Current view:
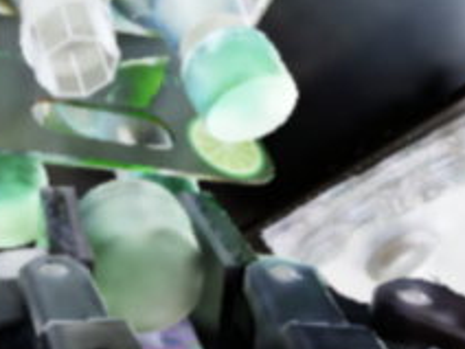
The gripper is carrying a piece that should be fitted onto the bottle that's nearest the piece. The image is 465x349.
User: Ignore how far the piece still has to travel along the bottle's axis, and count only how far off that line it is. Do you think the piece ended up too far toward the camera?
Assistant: No
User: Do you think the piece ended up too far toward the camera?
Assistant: No
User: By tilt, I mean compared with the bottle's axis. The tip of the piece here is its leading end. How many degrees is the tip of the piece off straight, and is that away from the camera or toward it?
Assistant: 22°, away from the camera
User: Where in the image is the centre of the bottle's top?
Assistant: (78, 67)
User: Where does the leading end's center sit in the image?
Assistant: (125, 228)
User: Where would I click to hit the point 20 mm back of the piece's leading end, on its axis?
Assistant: (142, 284)
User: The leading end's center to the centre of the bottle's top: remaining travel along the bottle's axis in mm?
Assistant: 40.9 mm
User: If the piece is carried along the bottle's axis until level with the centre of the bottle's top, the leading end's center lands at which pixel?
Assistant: (85, 99)
